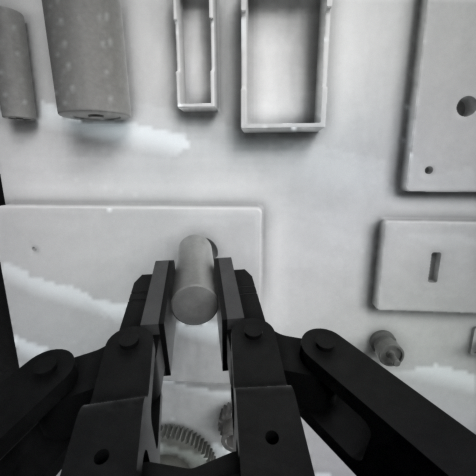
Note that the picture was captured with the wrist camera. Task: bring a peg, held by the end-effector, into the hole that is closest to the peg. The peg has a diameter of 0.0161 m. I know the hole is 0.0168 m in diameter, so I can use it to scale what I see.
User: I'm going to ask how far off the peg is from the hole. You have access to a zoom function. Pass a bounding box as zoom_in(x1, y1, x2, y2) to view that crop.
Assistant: zoom_in(80, 170, 230, 320)
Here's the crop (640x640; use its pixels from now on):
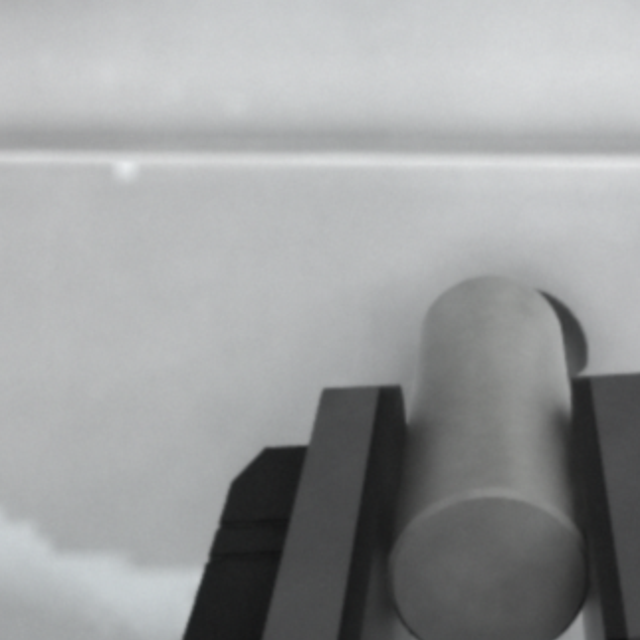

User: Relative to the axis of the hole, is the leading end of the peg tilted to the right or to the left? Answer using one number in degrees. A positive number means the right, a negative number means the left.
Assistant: -12

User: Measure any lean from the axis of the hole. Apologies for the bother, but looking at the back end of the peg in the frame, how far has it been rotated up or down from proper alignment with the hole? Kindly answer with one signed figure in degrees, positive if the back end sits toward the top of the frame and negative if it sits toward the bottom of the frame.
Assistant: -7°

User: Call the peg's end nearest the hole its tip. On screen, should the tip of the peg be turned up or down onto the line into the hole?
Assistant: down

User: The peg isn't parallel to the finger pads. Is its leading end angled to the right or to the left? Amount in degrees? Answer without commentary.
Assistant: 0 degrees

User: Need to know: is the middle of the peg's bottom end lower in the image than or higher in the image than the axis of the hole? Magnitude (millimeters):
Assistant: higher, 6 mm

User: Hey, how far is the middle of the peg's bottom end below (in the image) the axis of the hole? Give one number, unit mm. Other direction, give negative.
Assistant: -6

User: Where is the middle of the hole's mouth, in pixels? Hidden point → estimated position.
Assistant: [520, 353]

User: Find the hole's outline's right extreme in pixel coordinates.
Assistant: [587, 354]

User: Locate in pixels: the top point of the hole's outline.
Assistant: [519, 287]

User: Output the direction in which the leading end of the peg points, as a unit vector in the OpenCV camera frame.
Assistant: [-0.13, -0.35, 0.93]

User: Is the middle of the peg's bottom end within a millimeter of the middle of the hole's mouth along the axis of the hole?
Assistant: no

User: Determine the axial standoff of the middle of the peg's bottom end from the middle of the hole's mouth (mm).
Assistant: 16 mm

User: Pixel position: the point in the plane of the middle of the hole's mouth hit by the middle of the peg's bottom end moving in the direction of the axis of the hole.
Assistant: [518, 308]
